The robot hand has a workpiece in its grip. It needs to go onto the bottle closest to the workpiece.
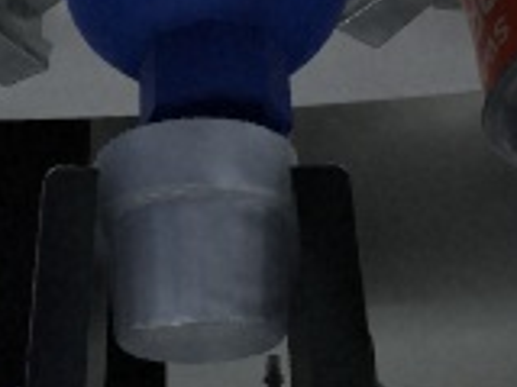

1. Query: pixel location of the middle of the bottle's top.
(216, 133)

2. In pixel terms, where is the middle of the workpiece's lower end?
(195, 162)

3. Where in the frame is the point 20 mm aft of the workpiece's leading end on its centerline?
(199, 316)

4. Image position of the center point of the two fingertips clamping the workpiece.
(197, 201)

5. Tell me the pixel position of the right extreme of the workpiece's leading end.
(296, 157)

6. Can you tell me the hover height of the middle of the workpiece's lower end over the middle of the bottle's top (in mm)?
5.6 mm

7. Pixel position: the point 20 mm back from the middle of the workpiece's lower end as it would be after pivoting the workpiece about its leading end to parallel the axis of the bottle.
(199, 312)

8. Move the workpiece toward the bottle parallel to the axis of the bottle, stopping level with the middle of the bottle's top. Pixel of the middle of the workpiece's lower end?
(194, 123)

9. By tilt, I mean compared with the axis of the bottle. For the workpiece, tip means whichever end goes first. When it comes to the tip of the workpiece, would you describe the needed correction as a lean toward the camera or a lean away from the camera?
Away

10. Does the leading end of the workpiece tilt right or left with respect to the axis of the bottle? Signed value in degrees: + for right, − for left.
0

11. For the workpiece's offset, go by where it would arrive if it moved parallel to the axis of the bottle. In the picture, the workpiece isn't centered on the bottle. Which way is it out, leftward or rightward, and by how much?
Leftward, 2.7 mm

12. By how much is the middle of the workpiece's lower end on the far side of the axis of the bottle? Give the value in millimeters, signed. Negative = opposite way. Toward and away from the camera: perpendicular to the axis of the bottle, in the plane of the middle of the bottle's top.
-2.6
